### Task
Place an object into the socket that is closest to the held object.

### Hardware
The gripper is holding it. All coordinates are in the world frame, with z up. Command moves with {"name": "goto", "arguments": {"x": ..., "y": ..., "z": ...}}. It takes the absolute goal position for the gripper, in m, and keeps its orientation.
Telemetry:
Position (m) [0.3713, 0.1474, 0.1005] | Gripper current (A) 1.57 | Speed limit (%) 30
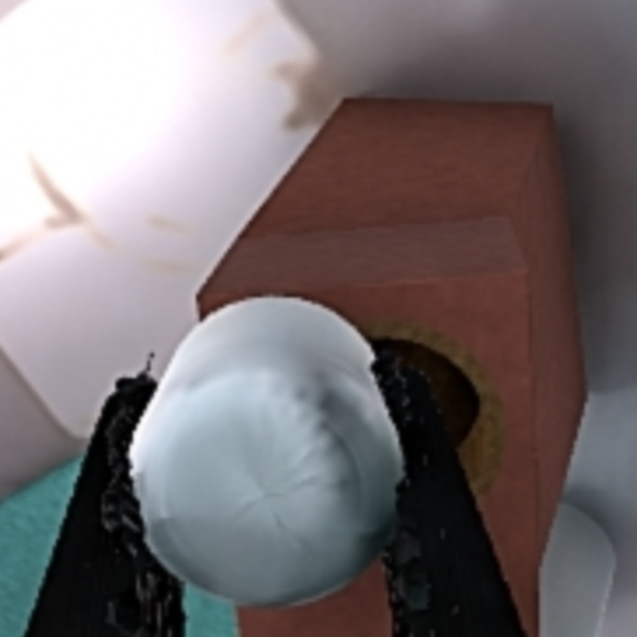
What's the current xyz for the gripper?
[0.3713, 0.1474, 0.1005]
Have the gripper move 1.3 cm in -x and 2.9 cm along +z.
{"name": "goto", "arguments": {"x": 0.3583, "y": 0.1474, "z": 0.1295}}
